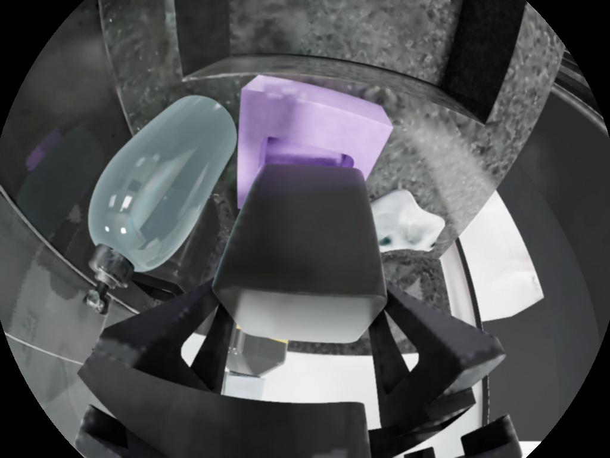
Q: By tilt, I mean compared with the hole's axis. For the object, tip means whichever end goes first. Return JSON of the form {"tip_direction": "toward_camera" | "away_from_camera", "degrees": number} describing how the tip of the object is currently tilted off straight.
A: {"tip_direction": "away_from_camera", "degrees": 6}
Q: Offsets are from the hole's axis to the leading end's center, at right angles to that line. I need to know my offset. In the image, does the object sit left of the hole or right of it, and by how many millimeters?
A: Right of it, 9.3 mm
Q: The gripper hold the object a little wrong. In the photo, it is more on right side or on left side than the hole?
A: Right side
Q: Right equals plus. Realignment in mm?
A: -9.3 mm
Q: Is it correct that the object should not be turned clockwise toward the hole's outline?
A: No
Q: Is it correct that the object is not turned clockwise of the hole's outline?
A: Yes
